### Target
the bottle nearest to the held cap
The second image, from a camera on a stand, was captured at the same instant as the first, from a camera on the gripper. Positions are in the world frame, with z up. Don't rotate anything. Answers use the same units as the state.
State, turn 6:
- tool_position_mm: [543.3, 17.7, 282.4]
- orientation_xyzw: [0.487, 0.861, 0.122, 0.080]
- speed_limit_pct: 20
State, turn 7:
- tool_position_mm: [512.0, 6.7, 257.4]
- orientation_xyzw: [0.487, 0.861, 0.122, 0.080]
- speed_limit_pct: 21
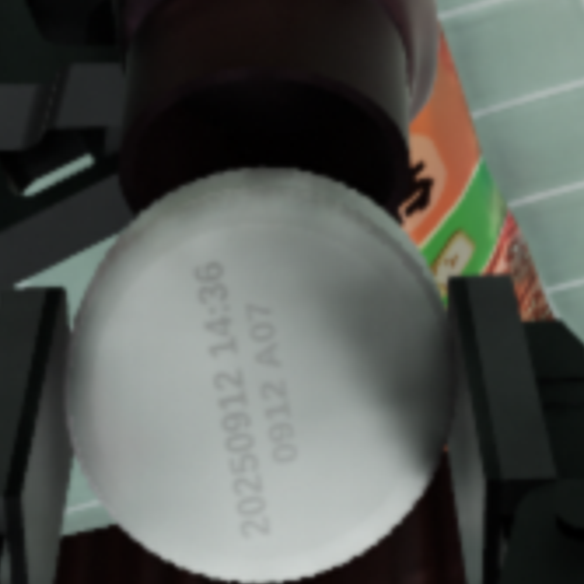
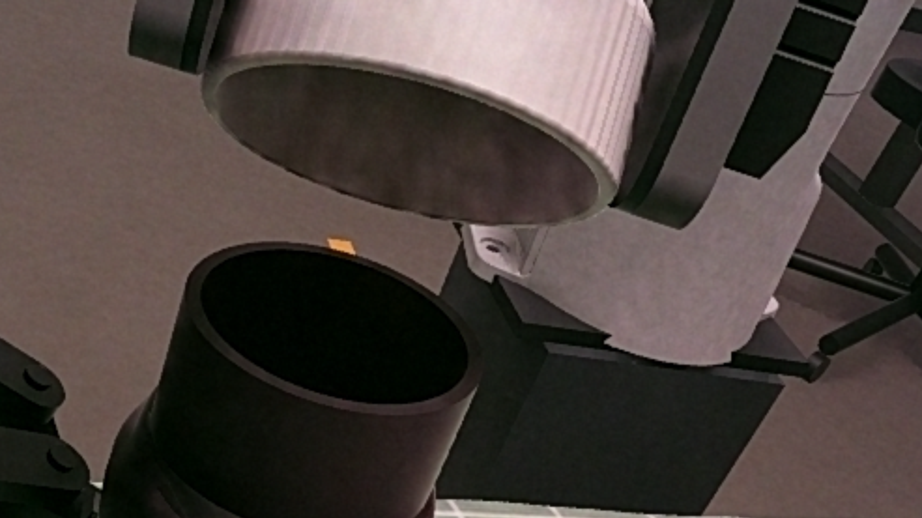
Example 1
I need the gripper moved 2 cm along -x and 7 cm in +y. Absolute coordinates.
[492.0, 76.7, 257.4]
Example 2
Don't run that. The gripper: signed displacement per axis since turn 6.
[-31.3, -11.0, -25.0]
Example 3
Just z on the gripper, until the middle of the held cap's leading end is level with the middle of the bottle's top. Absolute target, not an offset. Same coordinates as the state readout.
[512.0, 6.7, 235.1]
